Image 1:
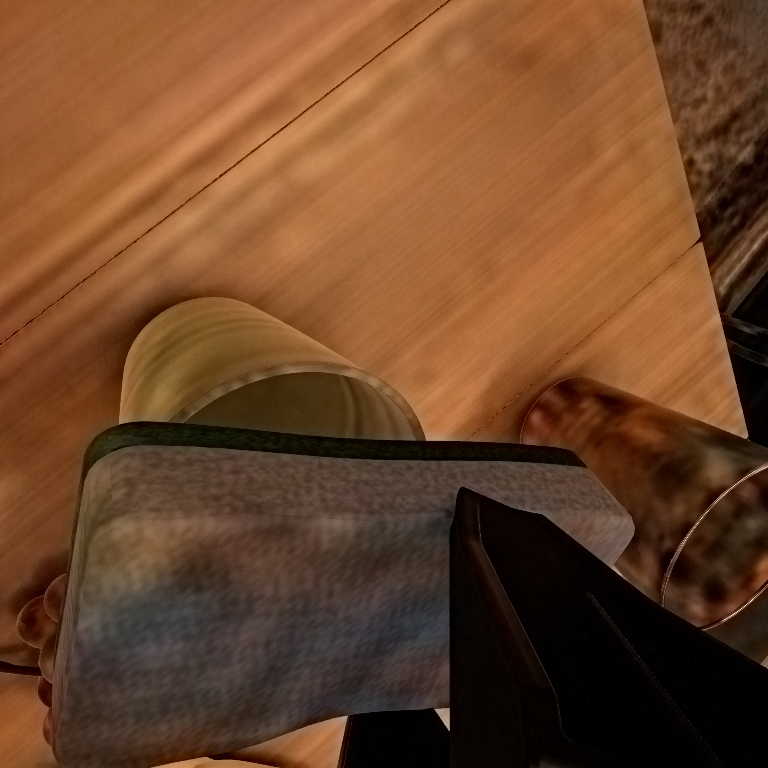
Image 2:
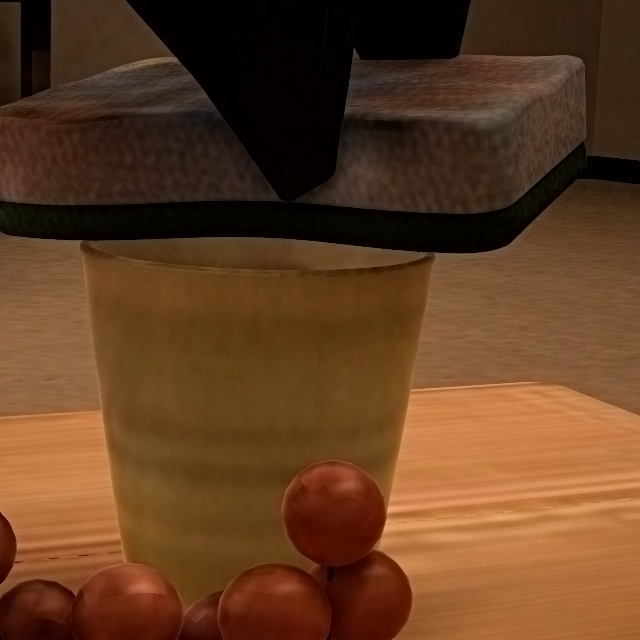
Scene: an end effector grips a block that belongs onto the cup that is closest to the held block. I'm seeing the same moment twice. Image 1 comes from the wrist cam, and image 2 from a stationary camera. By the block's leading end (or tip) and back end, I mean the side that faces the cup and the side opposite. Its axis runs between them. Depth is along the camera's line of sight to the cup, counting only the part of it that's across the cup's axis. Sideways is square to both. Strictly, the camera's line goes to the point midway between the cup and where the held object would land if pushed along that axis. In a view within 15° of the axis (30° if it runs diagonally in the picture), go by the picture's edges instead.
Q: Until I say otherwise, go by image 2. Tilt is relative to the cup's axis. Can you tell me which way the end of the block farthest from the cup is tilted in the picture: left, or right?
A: Left
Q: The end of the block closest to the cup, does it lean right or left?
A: It leans right.
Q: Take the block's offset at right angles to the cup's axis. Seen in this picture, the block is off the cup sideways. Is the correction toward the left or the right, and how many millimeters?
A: Toward the left, 7.0 mm
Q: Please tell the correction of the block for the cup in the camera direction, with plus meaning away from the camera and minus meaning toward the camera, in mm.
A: +7.5 mm
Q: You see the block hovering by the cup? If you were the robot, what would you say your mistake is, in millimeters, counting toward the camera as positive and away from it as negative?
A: +7.5 mm
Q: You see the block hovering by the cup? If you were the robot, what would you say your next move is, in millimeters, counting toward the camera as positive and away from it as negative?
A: -7.5 mm
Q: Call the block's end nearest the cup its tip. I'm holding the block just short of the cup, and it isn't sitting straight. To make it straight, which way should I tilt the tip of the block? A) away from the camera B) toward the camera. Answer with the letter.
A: B
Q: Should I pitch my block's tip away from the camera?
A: No.
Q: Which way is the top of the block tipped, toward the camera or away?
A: toward
